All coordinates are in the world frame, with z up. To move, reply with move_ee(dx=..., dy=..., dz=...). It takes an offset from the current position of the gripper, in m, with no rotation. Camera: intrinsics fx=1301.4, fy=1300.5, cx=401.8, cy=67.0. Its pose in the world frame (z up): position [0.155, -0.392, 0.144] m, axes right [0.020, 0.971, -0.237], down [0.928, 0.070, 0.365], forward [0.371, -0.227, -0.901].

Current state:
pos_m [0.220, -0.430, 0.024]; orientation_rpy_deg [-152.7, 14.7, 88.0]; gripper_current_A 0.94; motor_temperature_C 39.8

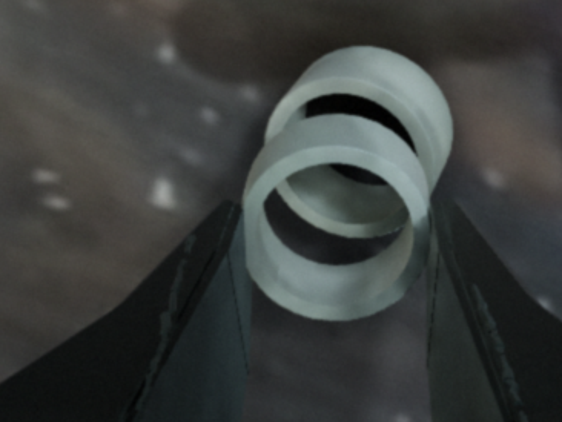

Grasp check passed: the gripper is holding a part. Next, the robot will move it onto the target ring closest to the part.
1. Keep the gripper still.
move_ee(dx=0.000, dy=0.000, dz=0.000)
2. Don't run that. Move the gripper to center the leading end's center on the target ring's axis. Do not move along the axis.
move_ee(dx=-0.002, dy=0.000, dz=0.000)
